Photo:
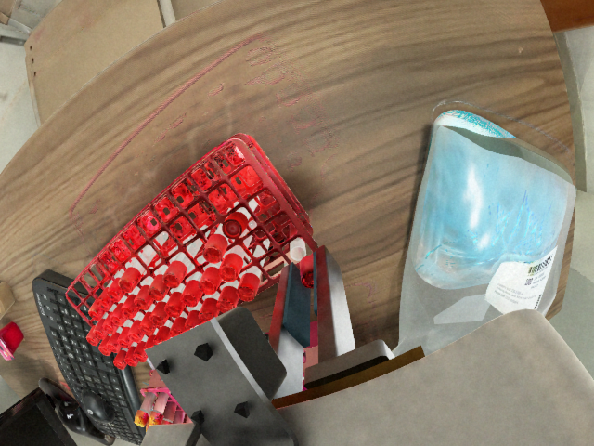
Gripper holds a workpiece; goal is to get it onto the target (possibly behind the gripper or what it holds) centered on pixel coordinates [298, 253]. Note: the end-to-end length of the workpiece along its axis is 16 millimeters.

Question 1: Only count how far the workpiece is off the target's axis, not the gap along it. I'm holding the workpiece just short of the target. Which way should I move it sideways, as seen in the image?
Left.
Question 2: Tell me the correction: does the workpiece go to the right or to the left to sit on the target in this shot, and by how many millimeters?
To the left, 7.4 millimeters
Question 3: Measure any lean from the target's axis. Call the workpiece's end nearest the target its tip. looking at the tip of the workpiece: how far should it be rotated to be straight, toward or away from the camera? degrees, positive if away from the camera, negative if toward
+11°
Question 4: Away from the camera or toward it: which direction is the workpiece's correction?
Toward the camera.
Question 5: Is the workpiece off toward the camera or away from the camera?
away from the camera
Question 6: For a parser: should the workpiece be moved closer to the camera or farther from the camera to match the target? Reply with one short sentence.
It should be moved closer to the camera.
